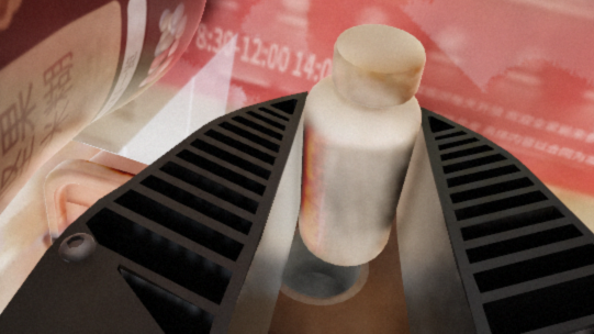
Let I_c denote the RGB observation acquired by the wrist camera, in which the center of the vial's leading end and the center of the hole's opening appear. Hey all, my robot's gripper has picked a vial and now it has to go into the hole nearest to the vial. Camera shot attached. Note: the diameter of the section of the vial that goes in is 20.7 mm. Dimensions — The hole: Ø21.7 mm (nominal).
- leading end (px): (343, 229)
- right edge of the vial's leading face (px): (387, 236)
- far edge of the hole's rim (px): (323, 231)
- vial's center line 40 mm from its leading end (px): (366, 91)
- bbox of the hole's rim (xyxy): [274, 231, 360, 297]
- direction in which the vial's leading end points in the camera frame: [-0.07, 0.73, 0.68]
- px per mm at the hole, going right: 4.0
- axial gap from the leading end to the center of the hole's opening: 1.48 cm
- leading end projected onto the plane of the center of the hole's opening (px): (336, 273)
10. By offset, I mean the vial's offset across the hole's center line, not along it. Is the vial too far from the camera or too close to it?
Too close to the camera, by 2.9 mm.
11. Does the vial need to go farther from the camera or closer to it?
Farther from the camera, by 2.9 mm.
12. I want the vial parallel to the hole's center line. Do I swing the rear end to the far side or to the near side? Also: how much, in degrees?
far side, 11°
